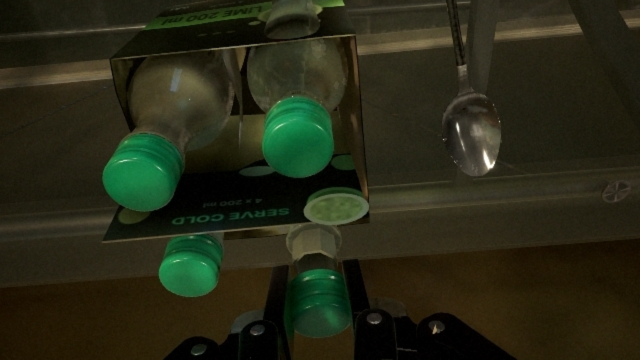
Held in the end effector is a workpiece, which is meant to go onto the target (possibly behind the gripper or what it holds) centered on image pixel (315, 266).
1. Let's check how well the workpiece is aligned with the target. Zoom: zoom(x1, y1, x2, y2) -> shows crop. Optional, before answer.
zoom(270, 220, 390, 340)
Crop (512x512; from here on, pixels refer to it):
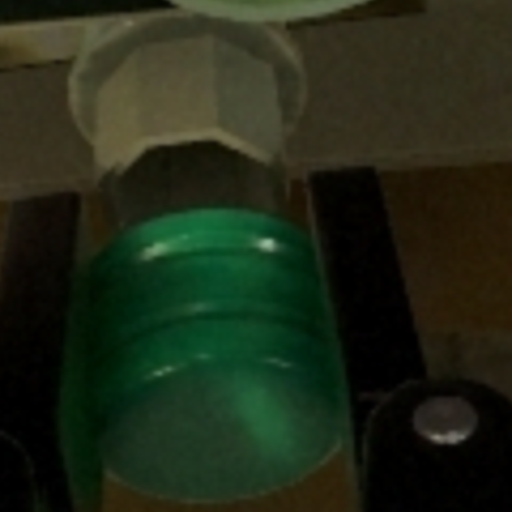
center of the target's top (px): x=192, y=199
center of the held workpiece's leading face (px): x=206, y=283
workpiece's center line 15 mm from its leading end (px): x=216, y=418
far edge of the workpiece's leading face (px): x=209, y=355
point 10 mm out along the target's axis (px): x=196, y=275
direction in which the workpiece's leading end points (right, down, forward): [-0.06, -0.65, 0.75]
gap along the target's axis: 8 mm
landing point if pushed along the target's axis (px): x=202, y=221
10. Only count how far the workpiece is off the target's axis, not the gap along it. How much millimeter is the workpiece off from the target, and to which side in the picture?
1 mm to the right
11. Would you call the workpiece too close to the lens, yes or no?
No
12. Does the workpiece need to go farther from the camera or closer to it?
Closer to the camera, by 3 mm.
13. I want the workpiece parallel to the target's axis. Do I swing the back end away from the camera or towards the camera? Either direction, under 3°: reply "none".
towards
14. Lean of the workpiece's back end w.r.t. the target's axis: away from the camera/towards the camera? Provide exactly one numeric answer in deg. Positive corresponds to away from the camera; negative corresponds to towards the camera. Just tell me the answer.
6
